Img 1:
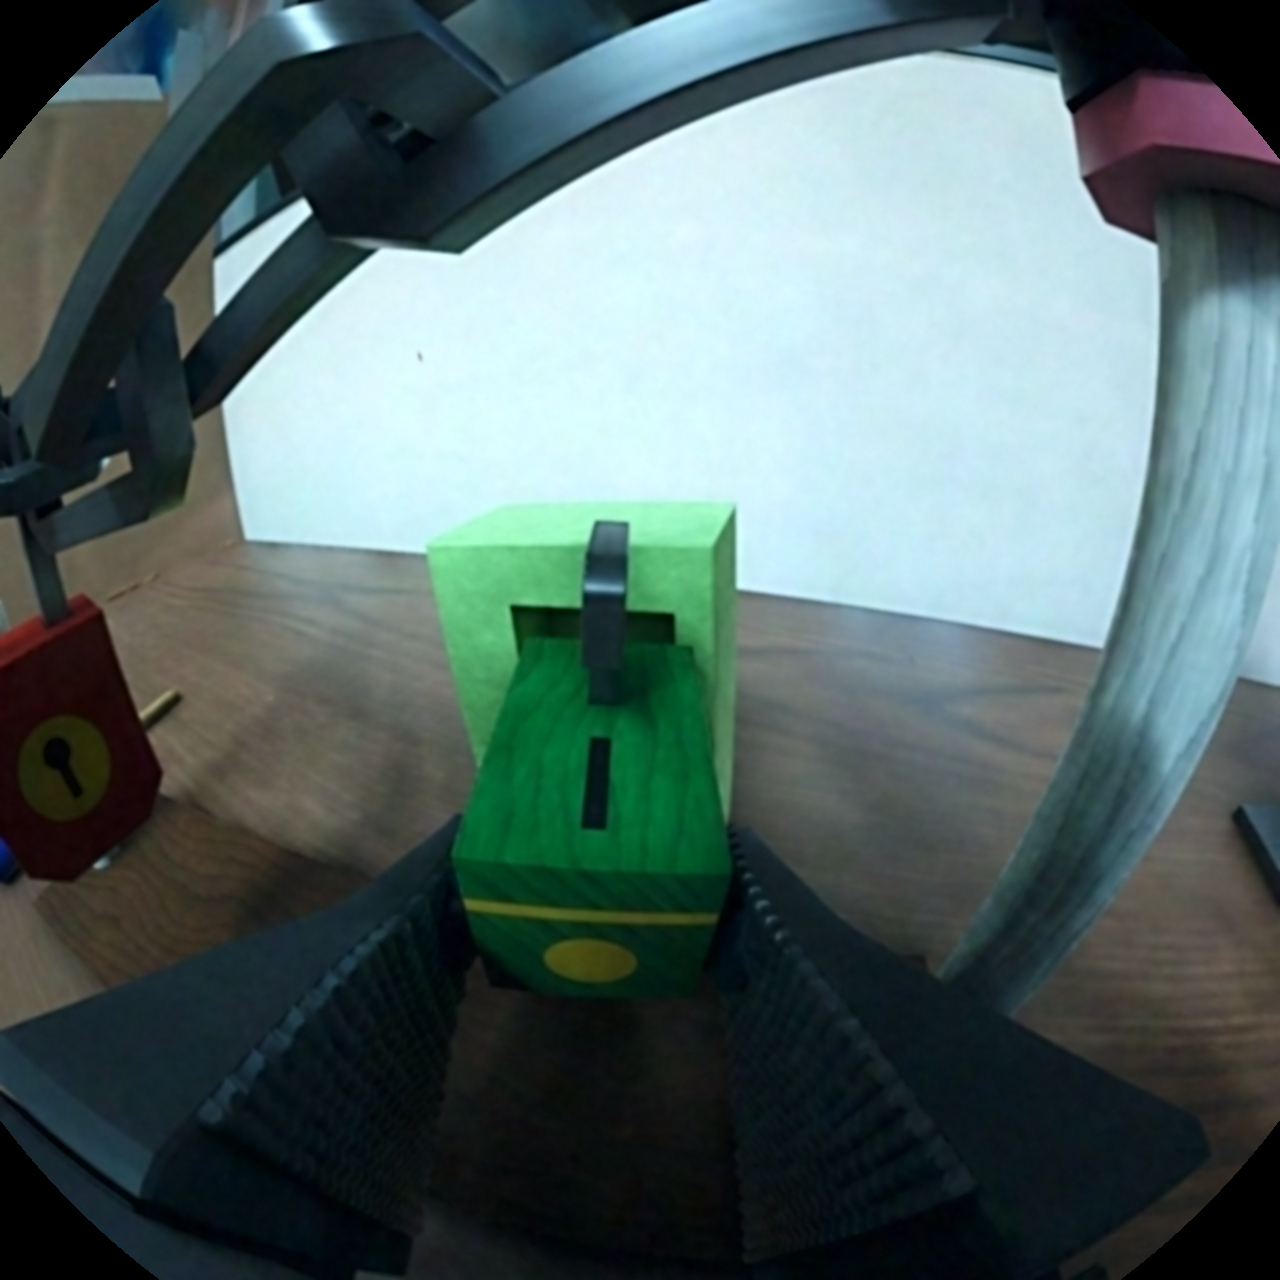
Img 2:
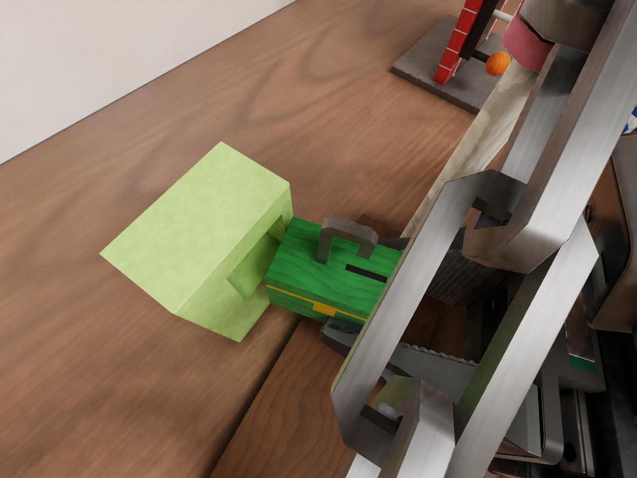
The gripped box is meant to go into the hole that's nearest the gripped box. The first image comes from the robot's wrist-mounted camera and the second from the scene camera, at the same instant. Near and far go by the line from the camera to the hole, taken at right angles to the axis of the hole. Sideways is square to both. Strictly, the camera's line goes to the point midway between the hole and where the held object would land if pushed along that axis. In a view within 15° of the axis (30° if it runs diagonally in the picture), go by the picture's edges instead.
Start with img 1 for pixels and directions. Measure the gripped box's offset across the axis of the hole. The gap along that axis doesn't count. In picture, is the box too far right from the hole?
Yes

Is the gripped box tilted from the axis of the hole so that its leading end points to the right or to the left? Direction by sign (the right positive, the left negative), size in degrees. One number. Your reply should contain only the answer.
-15

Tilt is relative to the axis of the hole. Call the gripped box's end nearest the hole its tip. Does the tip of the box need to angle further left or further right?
Further right

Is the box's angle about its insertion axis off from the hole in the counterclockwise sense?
No.

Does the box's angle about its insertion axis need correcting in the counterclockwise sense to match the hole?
Yes.

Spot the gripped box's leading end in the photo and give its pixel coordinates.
[606, 713]

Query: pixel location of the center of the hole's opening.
[596, 689]

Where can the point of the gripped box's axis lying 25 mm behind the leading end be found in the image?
[600, 798]

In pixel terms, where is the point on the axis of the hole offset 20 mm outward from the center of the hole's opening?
[560, 742]

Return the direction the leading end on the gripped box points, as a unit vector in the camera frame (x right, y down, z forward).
[-0.01, -0.46, 0.89]

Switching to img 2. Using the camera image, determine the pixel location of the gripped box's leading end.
[280, 261]

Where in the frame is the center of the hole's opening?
[262, 260]

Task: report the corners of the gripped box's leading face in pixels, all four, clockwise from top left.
[292, 215], [292, 250], [269, 303], [264, 276]

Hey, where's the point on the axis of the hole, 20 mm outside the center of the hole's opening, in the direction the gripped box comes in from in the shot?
[295, 283]

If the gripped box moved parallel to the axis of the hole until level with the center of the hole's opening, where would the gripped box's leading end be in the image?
[268, 253]

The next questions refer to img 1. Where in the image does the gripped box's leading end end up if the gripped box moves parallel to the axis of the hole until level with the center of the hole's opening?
[617, 695]

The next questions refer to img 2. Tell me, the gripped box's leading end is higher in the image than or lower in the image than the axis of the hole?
Higher

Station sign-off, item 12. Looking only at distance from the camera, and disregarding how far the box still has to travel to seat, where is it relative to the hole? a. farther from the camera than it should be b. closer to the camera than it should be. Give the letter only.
a

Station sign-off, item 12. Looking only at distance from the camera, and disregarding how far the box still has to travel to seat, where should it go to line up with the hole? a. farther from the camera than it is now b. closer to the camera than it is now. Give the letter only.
b
